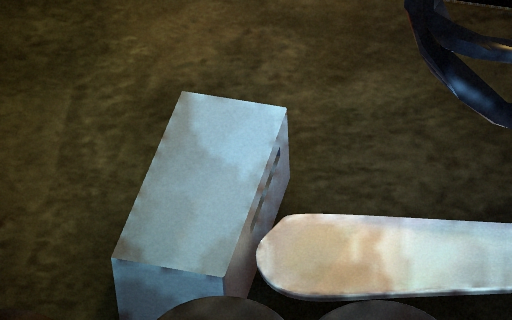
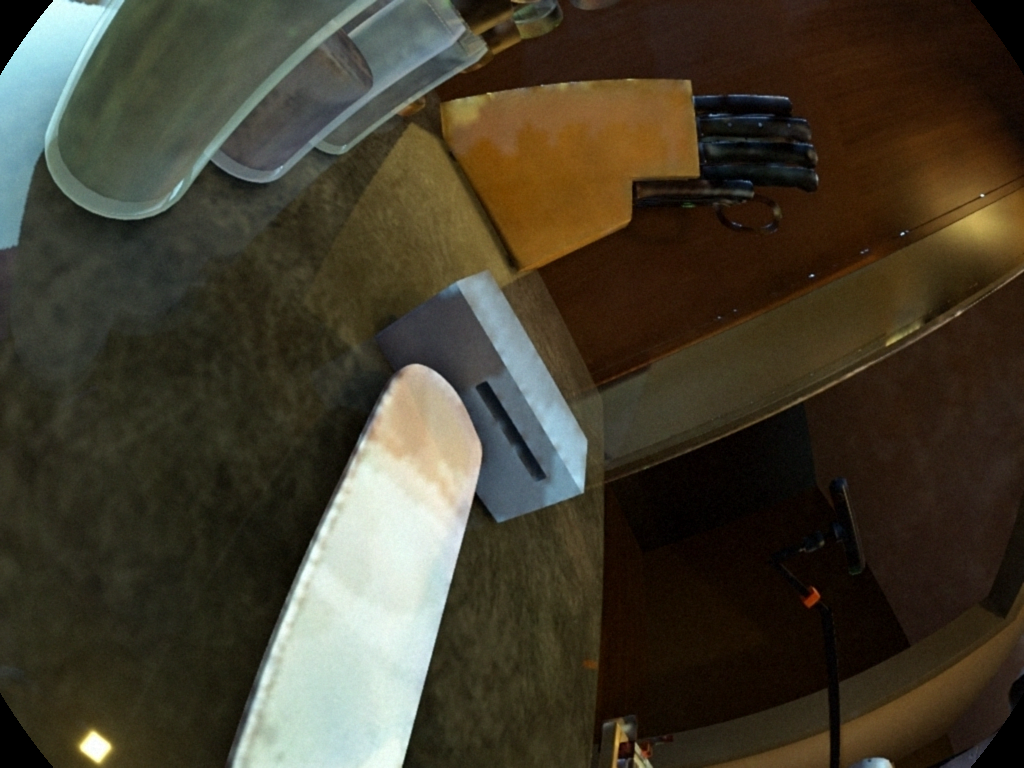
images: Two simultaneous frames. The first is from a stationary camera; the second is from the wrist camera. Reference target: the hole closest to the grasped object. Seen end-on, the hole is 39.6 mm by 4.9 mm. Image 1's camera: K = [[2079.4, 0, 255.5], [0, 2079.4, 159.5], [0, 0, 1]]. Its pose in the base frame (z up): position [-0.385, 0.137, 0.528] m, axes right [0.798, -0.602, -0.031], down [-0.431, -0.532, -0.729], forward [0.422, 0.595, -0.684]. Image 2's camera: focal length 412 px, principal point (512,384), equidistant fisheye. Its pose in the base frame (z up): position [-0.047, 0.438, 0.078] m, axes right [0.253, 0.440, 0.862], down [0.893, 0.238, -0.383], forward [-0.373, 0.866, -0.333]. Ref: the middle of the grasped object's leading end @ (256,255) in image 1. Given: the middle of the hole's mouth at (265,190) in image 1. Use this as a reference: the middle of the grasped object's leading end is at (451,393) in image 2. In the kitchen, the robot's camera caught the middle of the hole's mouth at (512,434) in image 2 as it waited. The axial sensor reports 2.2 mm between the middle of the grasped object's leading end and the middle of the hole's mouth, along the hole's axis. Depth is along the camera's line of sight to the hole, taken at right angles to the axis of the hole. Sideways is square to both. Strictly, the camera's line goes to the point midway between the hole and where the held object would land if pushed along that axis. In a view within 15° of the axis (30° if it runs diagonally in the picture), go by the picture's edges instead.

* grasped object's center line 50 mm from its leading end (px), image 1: (402,257)
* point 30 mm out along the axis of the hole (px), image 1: (349,204)
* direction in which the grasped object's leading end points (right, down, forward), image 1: [-0.99, -0.01, 0.15]
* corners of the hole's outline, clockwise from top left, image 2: (474,386), (487,380), (547,477), (535,482)
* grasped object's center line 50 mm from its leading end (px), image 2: (408,501)
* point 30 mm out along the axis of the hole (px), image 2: (490,486)
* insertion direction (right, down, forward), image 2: [0.19, -0.36, 0.91]
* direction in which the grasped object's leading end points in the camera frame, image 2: [0.07, -0.46, 0.89]
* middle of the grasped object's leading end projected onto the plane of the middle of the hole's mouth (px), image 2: (453,390)
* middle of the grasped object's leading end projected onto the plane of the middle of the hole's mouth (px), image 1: (250,254)
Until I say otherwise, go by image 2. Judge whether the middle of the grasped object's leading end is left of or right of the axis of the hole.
left
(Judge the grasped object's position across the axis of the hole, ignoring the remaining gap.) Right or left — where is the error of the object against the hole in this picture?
Left
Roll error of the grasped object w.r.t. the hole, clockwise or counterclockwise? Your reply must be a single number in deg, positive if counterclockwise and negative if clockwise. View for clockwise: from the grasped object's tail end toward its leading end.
-0.6
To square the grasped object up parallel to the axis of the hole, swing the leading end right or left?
right
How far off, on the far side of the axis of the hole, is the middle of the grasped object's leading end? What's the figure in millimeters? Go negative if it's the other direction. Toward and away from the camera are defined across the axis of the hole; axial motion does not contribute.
-2.4
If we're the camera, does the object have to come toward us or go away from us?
away from us
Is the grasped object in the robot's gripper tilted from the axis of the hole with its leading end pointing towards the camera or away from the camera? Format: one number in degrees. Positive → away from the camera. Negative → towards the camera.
-1.6
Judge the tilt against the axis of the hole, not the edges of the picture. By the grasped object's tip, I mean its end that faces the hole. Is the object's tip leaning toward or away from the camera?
It's leaning toward the camera.
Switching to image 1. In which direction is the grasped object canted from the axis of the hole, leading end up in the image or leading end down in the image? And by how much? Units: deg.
down, 8.7 degrees
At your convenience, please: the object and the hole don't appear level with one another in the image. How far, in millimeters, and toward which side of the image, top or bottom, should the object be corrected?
Toward the top, 22.5 mm
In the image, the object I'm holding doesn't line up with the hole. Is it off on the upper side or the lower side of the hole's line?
lower
